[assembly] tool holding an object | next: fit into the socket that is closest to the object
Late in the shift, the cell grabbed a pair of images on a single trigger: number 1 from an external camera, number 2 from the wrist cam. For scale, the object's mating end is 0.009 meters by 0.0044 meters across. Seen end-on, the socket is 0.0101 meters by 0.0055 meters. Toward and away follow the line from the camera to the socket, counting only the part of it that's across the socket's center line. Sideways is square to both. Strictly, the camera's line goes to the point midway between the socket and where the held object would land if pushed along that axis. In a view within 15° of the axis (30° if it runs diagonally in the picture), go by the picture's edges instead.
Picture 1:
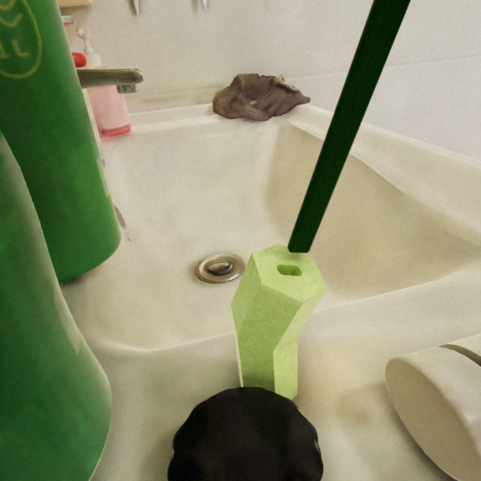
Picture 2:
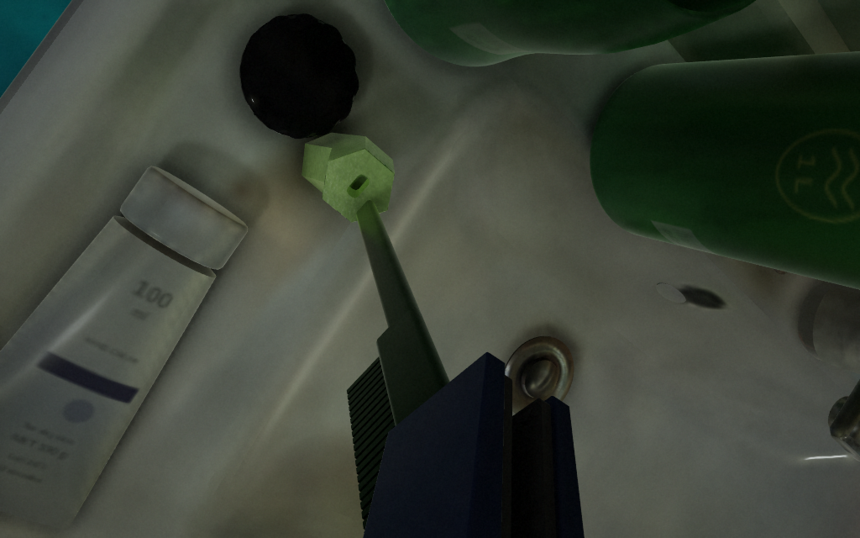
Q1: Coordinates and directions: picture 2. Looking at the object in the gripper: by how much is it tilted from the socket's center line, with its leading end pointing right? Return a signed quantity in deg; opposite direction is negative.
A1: -5
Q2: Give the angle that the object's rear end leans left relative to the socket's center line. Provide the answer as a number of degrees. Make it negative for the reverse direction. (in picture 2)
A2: -5
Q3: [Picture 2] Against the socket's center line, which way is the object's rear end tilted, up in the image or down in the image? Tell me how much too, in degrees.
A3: Up, 1°
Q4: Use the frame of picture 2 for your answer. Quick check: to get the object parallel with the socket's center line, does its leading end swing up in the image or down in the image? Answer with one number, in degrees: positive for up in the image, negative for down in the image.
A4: 1
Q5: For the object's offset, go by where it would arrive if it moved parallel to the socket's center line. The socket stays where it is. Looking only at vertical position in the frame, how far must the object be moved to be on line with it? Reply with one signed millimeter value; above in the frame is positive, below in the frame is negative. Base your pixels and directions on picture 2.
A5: +9 mm
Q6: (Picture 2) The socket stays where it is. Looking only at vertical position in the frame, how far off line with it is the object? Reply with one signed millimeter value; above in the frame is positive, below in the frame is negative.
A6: -9 mm
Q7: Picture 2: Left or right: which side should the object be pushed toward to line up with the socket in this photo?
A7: left
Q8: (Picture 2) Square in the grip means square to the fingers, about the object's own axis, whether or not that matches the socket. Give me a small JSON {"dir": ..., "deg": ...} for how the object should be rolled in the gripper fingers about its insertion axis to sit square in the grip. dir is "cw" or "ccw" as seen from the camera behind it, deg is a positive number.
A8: {"dir": "ccw", "deg": 6}
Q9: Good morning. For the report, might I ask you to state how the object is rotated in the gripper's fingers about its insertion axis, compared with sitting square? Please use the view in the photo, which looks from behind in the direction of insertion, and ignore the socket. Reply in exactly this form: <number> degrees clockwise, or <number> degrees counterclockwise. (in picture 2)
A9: 6 degrees clockwise
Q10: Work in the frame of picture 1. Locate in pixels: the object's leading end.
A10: (297, 251)
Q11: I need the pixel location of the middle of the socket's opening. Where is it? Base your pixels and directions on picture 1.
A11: (289, 270)
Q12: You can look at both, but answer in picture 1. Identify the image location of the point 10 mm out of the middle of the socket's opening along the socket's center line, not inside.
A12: (299, 250)
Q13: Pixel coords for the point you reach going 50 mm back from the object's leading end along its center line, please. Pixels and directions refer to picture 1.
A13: (344, 126)
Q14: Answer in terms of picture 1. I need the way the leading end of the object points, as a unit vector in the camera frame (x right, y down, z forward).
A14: [-0.20, 0.79, 0.58]
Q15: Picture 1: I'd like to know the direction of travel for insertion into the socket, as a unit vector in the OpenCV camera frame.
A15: [-0.28, 0.75, 0.60]
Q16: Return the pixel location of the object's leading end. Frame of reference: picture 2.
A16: (365, 209)
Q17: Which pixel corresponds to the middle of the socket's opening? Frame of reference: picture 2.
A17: (358, 186)
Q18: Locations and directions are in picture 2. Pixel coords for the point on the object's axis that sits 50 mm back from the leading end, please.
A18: (377, 242)
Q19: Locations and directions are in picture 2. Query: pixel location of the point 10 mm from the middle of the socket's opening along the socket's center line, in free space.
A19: (357, 191)
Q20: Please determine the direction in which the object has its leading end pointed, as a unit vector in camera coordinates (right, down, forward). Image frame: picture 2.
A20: [-0.16, -0.30, 0.94]
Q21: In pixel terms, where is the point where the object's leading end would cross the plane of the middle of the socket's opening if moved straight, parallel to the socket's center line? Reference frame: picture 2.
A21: (365, 207)
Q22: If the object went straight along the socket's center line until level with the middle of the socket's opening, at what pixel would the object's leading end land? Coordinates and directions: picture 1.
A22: (294, 256)
